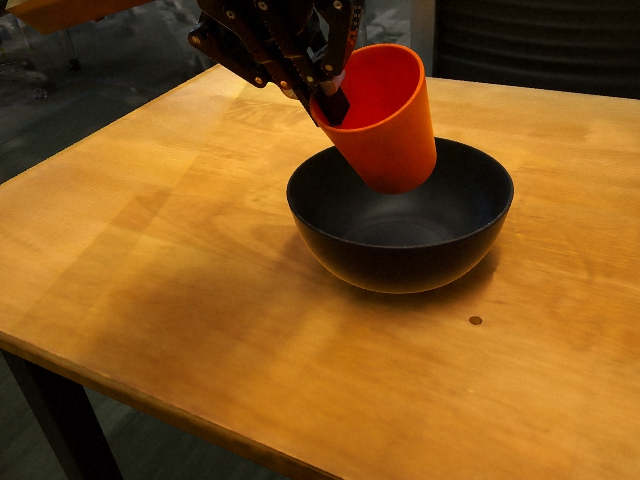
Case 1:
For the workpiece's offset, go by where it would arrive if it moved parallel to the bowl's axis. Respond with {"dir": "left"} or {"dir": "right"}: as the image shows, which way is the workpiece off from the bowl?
{"dir": "right"}

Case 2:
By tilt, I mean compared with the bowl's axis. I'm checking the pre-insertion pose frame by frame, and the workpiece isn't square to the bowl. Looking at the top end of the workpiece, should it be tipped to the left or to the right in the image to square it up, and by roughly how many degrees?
To the right, about 16.1°

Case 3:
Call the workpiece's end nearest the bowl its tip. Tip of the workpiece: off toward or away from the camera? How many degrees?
Away, 21.5°
